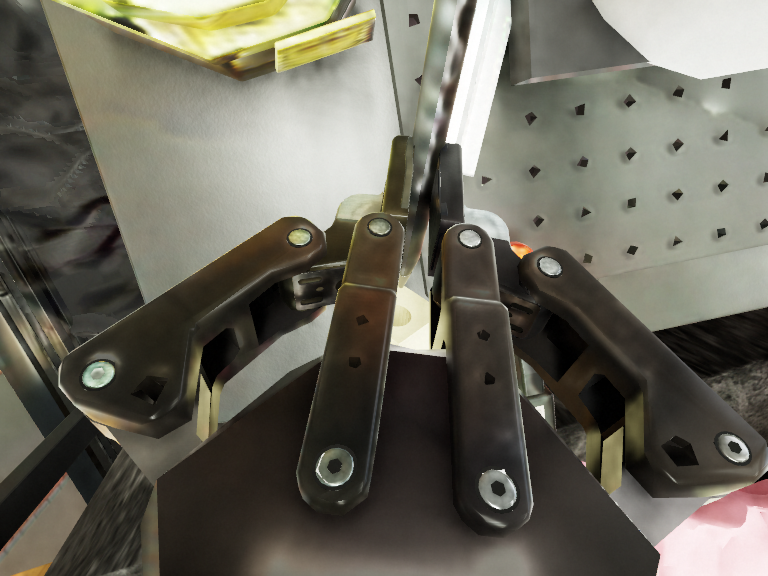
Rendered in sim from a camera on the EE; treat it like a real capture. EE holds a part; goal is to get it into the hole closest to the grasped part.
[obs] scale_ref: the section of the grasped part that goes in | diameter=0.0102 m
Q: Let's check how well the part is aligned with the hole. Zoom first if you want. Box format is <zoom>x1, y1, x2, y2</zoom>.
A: <zoom>300, 190, 470, 360</zoom>
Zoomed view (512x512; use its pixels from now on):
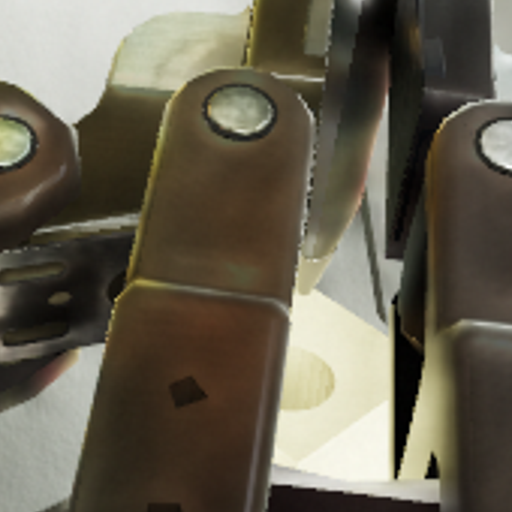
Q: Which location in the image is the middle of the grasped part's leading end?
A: [303, 290]
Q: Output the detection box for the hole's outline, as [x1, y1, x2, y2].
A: [237, 345, 335, 411]
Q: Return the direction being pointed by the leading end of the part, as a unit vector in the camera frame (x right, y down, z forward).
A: [-0.10, 0.64, 0.77]
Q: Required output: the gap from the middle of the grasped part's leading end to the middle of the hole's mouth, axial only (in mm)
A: 14.2
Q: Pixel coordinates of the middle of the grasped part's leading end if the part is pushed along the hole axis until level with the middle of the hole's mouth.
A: [292, 367]
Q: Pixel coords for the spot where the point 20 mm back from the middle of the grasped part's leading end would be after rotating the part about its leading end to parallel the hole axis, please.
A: [321, 167]
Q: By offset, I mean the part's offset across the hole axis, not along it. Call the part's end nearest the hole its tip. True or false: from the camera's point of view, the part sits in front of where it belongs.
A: False
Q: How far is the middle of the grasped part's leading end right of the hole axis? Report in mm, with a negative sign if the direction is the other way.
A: 0.6
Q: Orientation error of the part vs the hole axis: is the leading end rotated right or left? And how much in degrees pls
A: 2 degrees left
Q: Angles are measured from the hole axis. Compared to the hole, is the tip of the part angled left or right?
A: Left.
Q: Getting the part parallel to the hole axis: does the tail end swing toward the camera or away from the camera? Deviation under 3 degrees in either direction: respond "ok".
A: Away
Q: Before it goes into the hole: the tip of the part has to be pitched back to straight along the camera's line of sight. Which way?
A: Toward the lens
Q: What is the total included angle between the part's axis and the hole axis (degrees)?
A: 12
